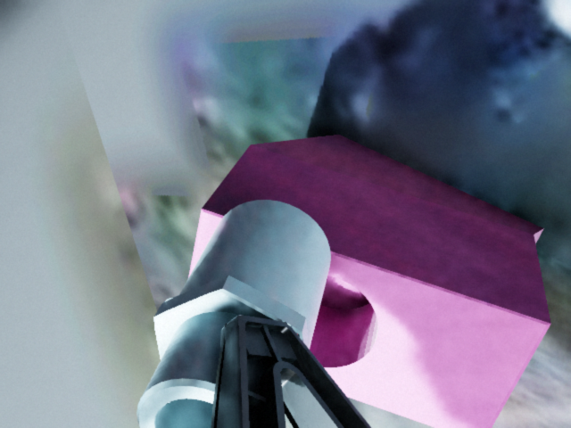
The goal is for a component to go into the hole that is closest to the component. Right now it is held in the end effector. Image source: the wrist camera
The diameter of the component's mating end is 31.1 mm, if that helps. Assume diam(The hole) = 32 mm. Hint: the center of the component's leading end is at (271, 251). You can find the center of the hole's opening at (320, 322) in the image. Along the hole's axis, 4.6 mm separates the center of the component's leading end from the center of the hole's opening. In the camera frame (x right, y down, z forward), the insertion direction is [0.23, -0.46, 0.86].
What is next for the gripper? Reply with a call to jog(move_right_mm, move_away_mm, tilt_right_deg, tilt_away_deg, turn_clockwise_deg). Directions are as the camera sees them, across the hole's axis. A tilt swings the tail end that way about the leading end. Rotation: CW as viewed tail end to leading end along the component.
jog(19.4, 19.5, -3, -2, 0)
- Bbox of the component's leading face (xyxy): [214, 198, 330, 298]
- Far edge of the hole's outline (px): (303, 362)
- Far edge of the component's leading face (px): (256, 294)
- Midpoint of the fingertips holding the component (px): (213, 368)
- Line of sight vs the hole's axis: 38°
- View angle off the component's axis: 36°
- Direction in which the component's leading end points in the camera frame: [0.20, -0.50, 0.84]
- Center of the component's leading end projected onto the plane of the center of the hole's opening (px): (276, 242)
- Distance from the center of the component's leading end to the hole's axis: 27.5 mm
